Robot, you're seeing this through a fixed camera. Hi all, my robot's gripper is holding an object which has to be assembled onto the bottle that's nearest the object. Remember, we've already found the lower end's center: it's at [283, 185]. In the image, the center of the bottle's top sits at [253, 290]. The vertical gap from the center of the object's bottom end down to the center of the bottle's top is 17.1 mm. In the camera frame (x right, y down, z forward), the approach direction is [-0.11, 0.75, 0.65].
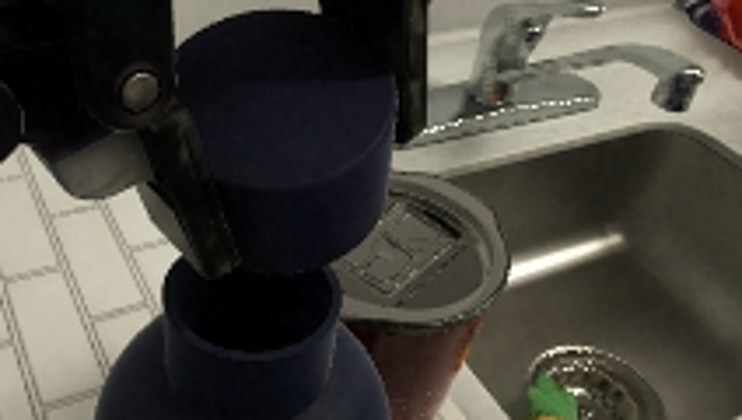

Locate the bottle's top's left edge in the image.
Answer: [161, 284]
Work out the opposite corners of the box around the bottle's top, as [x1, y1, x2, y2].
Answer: [162, 231, 342, 360]
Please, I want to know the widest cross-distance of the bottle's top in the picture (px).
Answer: 180 px
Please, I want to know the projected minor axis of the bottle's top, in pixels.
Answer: 128 px
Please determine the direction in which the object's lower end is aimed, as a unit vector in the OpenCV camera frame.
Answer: [0.00, 0.53, 0.85]
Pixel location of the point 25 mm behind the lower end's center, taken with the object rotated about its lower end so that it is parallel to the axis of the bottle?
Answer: [293, 74]
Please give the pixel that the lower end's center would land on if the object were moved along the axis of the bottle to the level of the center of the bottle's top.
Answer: [278, 247]
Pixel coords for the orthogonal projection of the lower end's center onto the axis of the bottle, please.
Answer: [257, 226]
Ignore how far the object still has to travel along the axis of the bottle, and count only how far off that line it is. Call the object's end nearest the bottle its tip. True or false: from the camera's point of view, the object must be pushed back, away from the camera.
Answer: False
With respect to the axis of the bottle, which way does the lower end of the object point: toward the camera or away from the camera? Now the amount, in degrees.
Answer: away, 17°
